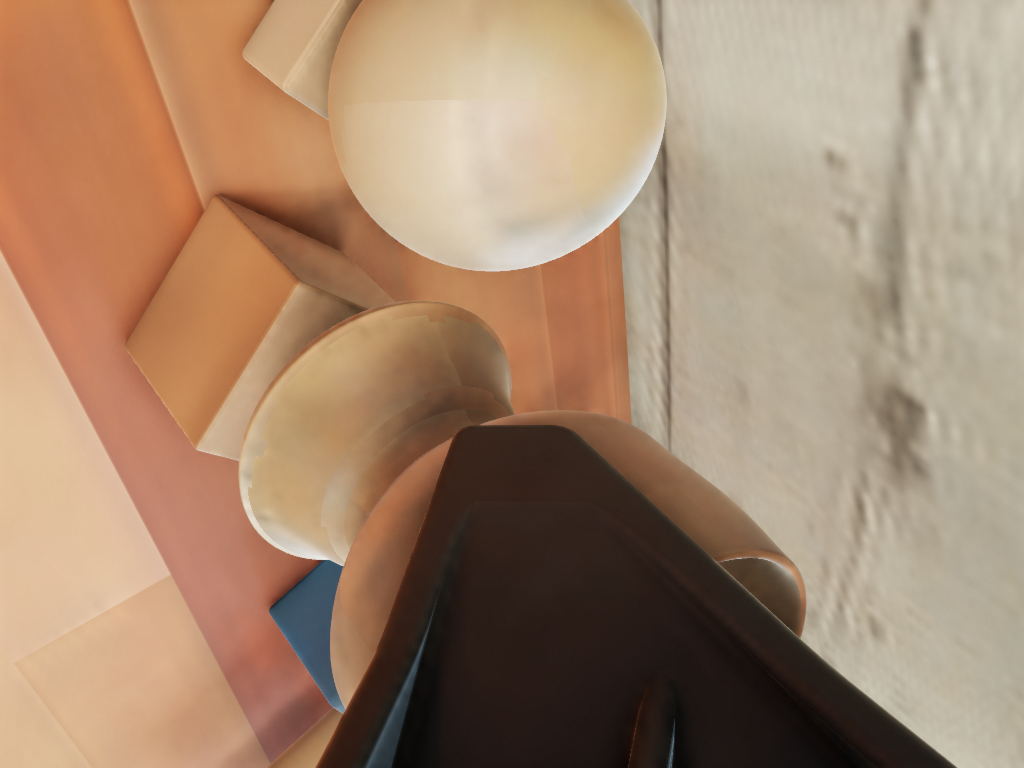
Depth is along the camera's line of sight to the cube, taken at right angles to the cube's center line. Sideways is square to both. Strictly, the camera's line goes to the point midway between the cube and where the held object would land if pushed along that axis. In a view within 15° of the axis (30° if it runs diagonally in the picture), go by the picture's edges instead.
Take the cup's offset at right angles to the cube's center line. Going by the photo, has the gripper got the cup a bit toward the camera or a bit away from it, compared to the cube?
A bit toward the camera, 5.8 mm.
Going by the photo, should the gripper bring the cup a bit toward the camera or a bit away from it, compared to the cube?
A bit away from the camera, 5.8 mm.
